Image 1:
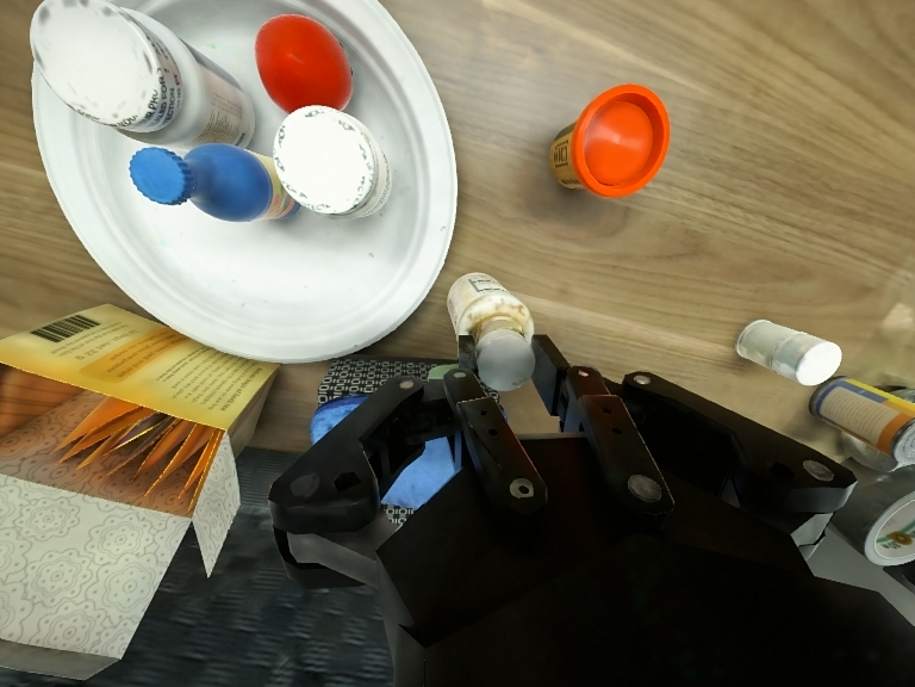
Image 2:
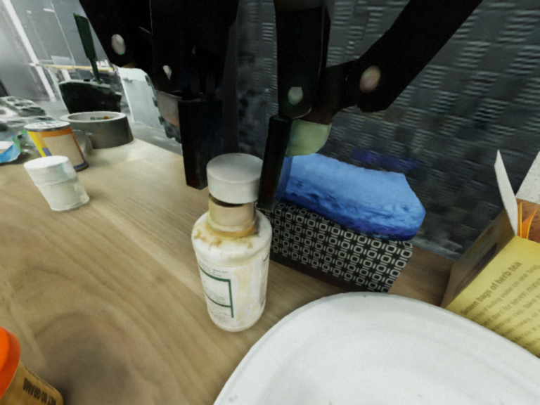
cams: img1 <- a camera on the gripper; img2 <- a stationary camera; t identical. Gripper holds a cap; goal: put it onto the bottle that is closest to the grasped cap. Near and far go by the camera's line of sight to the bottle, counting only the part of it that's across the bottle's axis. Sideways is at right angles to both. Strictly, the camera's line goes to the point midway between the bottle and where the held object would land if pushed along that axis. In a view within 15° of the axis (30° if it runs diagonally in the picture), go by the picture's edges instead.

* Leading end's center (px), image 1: (501, 356)
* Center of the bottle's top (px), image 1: (505, 347)
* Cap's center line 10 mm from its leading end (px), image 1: (505, 363)
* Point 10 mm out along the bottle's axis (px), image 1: (510, 355)
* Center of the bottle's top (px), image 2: (231, 195)
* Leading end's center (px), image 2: (238, 186)
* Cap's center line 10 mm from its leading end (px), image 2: (238, 167)
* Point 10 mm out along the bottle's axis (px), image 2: (230, 176)
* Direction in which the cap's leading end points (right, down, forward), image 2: [-0.09, 0.78, 0.62]
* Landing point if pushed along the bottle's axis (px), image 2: (238, 194)
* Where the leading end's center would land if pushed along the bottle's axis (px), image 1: (499, 353)
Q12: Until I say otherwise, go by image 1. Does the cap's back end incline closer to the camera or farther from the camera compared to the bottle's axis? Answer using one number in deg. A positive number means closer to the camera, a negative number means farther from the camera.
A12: 5
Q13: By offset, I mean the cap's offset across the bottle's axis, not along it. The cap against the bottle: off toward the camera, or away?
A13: away
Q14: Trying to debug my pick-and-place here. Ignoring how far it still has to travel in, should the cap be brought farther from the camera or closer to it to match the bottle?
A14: Closer
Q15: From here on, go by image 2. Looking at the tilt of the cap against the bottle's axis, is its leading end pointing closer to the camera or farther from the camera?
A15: Farther
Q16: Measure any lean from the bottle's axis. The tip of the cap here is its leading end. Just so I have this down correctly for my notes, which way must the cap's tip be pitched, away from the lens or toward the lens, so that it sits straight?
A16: Toward
